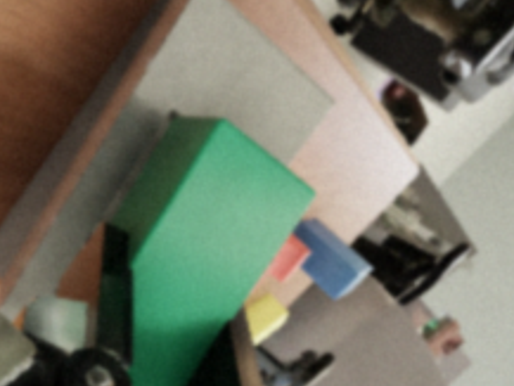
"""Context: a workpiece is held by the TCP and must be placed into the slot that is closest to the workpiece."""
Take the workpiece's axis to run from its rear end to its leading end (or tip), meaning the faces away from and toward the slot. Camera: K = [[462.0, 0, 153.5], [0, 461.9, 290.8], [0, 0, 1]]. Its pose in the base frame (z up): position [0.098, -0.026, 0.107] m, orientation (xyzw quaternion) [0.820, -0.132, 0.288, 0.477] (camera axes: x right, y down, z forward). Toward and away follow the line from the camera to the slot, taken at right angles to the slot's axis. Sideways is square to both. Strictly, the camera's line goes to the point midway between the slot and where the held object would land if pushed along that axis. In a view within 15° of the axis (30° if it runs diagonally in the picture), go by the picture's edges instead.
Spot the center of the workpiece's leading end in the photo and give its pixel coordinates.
[156, 244]
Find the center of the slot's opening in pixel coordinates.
[152, 235]
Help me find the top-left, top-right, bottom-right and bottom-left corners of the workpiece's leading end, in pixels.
[175, 113], [257, 175], [140, 354], [53, 314]
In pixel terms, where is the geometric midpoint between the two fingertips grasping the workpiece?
[152, 283]
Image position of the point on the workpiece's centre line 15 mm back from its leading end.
[173, 261]
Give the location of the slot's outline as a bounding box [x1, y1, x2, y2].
[50, 106, 257, 337]
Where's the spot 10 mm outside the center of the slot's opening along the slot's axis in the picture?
[159, 248]
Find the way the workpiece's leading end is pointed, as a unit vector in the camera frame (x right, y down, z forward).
[-0.27, -0.35, 0.89]
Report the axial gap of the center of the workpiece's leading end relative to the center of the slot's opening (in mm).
7.4
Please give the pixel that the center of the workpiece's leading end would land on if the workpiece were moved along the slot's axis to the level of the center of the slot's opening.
[151, 234]
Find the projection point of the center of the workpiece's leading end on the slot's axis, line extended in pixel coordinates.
[157, 244]
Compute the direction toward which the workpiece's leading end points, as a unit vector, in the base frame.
[0.26, -0.60, -0.75]
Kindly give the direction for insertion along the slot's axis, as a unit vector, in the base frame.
[0.38, -0.53, -0.76]
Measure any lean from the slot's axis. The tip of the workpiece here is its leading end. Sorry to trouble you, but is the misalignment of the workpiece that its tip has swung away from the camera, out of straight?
Yes
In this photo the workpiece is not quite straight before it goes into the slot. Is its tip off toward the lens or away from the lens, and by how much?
Away from the lens, 3°
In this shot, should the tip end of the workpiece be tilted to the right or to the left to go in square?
It should be tilted to the right.
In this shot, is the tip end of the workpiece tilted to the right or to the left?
It's tilted to the left.
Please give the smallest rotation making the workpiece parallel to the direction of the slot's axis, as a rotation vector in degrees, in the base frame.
[4, -5, 5]
